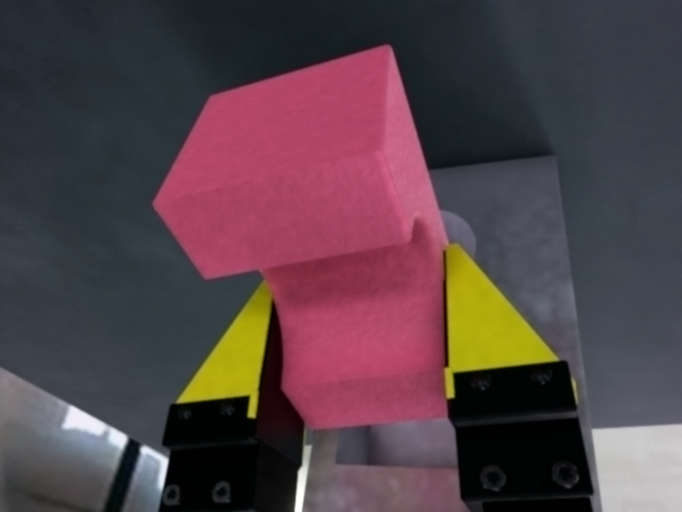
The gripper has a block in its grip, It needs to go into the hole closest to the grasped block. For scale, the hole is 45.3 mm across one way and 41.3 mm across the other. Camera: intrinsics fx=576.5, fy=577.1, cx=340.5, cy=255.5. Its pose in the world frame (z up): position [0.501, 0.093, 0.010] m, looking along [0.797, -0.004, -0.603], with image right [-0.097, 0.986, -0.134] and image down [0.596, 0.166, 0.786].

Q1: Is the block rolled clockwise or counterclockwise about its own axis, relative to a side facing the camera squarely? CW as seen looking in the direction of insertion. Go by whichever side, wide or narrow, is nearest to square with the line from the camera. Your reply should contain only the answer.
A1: Clockwise
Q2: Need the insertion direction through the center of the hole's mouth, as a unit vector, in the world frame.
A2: [0.92, 0.38, 0.00]
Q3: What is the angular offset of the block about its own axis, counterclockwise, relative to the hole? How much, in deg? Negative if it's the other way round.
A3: 4.5
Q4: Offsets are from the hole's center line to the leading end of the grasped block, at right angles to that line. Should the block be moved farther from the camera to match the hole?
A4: Yes
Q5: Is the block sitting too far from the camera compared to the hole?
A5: No
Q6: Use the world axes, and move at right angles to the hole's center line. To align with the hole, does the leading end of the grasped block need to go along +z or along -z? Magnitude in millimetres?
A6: 2.7 mm -z
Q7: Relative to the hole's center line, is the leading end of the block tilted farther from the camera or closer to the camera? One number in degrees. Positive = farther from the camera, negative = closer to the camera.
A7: -8.3
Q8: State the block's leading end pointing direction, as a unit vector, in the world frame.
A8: [0.89, 0.44, 0.13]
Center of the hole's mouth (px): (411, 401)
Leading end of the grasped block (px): (390, 359)
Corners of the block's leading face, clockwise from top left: (326, 316), (464, 295), (473, 415), (308, 429)
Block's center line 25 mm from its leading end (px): (362, 299)
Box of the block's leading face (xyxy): [308, 295, 473, 429]
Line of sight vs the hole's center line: 27.0°
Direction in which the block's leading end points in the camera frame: [0.33, 0.70, 0.63]
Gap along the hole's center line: 32.9 mm
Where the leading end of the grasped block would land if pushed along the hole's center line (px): (413, 409)
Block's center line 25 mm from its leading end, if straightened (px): (367, 309)
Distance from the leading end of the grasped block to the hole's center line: 2.9 mm
